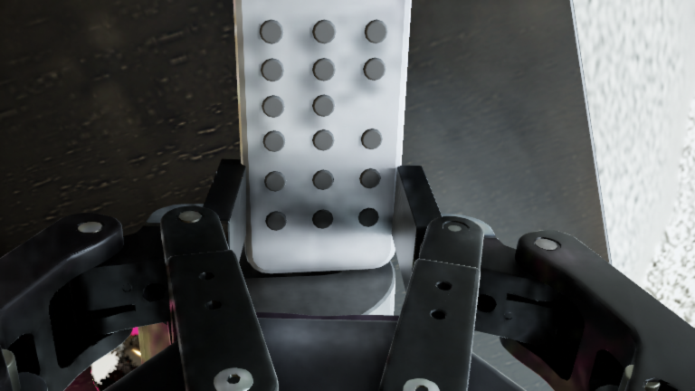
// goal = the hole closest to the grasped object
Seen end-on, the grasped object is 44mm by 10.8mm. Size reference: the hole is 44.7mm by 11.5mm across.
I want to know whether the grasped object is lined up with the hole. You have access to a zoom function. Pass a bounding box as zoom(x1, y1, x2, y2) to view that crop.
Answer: zoom(100, 0, 490, 390)
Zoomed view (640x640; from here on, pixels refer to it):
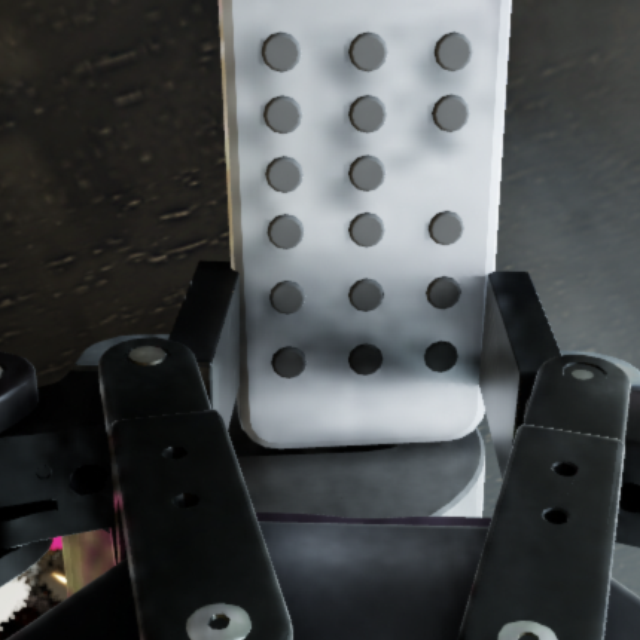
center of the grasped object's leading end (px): [362, 434]
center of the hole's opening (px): [274, 440]
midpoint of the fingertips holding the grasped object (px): [363, 306]
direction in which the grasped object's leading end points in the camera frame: [-0.02, 0.91, 0.42]
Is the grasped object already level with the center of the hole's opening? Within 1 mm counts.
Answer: yes
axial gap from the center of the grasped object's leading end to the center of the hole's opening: 0.9 mm
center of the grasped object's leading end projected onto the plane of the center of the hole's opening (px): [362, 439]
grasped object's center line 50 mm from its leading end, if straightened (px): [364, 164]
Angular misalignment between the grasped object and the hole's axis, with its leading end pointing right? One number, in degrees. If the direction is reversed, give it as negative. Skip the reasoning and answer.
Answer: +0.2
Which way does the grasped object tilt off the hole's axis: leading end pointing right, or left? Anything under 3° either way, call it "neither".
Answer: neither
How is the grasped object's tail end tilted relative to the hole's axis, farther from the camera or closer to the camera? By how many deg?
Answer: closer, 4.1°
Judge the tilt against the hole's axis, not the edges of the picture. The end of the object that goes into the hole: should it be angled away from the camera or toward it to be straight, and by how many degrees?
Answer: Toward the camera, 4.1°
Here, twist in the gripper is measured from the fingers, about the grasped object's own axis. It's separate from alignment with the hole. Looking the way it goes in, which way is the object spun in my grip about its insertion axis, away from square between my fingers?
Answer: Counterclockwise
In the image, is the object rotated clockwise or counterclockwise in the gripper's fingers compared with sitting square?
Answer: counterclockwise
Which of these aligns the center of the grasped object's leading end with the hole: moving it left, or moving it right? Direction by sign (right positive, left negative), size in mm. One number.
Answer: -15.9
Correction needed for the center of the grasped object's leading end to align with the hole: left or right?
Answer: left
